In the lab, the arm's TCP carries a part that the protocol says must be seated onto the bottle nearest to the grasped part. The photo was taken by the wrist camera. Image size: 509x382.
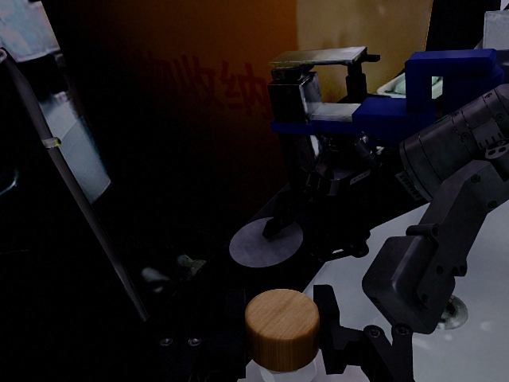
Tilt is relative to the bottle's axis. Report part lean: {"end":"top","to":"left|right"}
{"end":"top","to":"right"}
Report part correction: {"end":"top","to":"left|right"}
{"end":"top","to":"left"}
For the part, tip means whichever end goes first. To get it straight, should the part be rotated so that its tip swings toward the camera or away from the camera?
Away from the camera
